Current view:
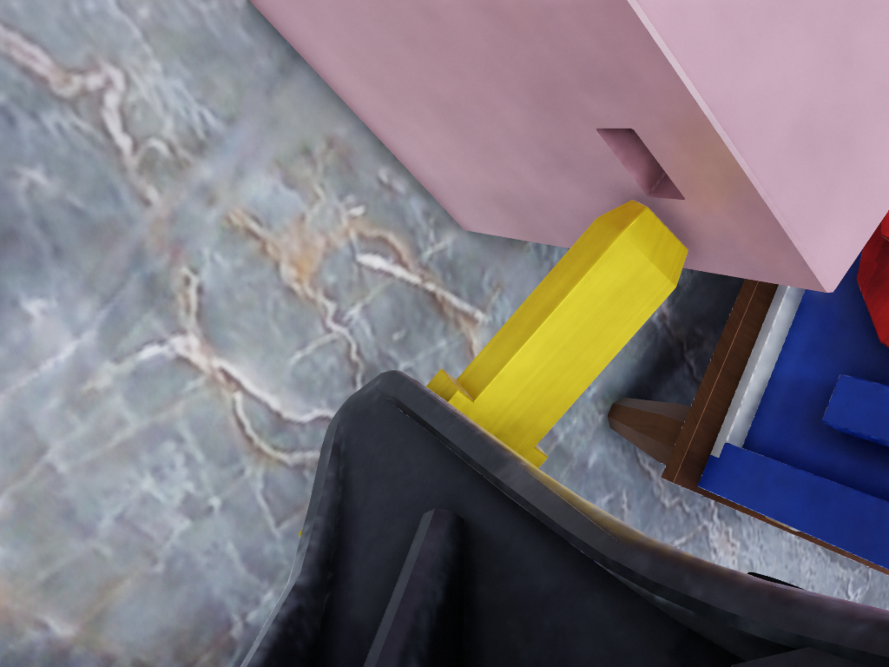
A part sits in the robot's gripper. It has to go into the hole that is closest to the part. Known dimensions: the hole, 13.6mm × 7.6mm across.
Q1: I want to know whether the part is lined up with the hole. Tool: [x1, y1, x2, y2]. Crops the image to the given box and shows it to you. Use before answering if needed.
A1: [360, 40, 800, 480]
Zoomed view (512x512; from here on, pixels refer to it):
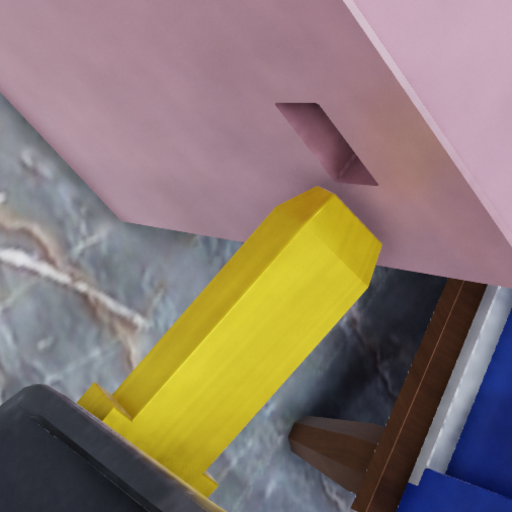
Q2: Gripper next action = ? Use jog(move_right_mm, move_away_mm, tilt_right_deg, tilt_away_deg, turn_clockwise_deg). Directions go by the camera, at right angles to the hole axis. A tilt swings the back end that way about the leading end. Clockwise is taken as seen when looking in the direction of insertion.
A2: jog(-7.1, -2.8, 5, -15, 0)
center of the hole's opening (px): (326, 144)
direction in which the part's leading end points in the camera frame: [0.65, -0.75, -0.08]
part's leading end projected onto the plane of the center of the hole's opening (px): (370, 188)
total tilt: 16°
